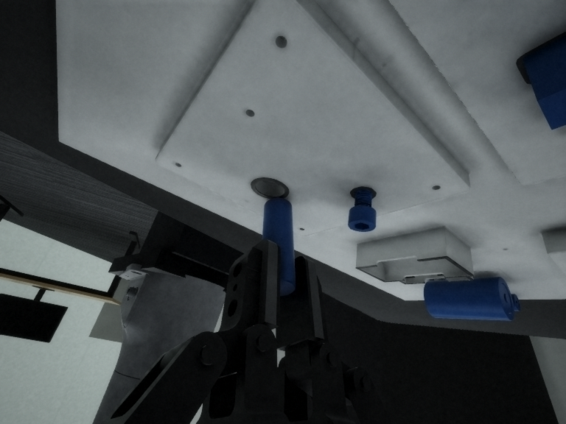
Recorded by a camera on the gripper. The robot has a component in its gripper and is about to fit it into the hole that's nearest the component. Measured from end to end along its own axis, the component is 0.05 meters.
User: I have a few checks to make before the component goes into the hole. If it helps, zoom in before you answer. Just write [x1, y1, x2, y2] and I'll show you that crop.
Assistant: [220, 150, 320, 250]
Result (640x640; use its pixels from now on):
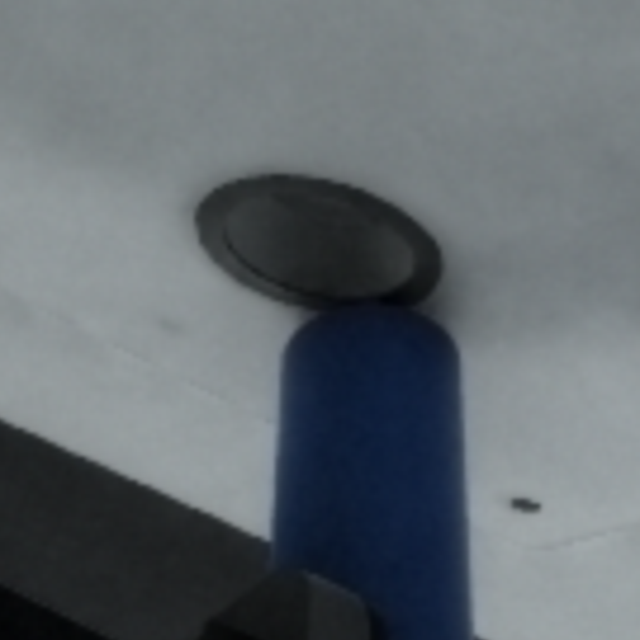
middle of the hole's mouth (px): [318, 249]
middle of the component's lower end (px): [371, 362]
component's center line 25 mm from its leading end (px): [373, 589]
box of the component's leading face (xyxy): [280, 298, 460, 422]
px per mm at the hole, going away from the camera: 6.0
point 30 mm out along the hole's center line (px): [239, 569]
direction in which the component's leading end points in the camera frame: [-0.02, -0.73, 0.68]
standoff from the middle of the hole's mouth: 5.2 mm
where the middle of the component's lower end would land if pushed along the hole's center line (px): [382, 313]
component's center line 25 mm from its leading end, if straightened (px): [313, 624]
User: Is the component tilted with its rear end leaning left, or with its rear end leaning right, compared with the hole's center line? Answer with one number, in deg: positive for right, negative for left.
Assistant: 9
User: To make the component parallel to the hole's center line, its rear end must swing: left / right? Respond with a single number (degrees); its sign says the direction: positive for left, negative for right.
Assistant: 9
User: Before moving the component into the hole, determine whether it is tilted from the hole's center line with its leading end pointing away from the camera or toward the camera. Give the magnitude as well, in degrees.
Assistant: away, 17°
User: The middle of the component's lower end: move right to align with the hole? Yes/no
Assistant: no
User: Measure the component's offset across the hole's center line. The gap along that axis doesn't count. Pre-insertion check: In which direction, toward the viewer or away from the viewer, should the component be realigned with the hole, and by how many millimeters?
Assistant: Toward the viewer, 8.3 mm
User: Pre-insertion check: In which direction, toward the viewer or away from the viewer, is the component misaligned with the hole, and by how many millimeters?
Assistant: Away from the viewer, 8.3 mm
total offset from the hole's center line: 10.7 mm
